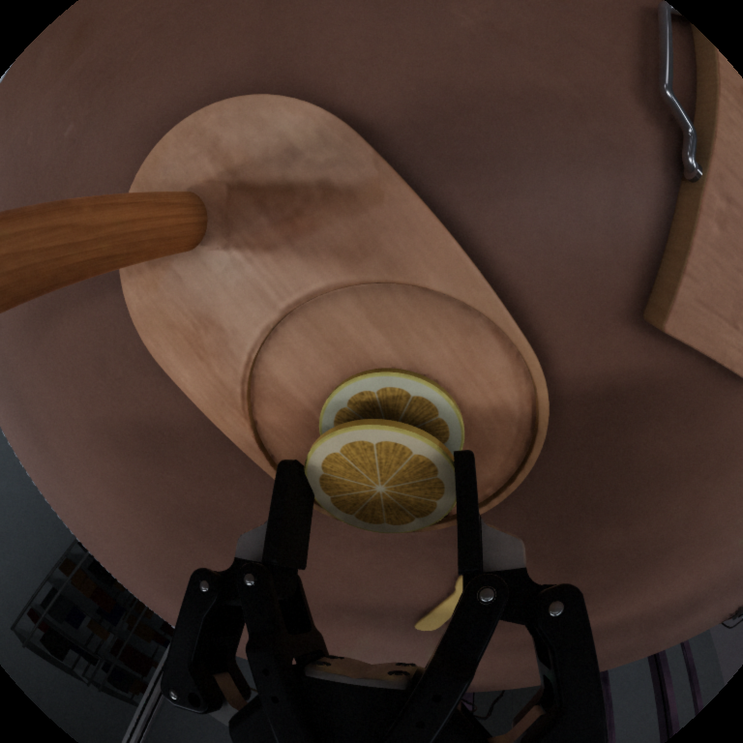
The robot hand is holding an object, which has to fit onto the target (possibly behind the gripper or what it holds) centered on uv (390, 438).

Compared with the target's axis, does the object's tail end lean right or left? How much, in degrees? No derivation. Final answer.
right, 0.2°
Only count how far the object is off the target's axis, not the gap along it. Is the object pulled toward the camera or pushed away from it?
pushed
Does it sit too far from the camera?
Yes.
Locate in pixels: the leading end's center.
(381, 480)
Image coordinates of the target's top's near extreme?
(402, 373)
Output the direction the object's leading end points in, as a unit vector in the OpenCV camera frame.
[0.16, -0.46, 0.88]
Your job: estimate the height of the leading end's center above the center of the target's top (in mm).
14.6 mm
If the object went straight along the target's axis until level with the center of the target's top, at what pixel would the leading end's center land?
(386, 455)
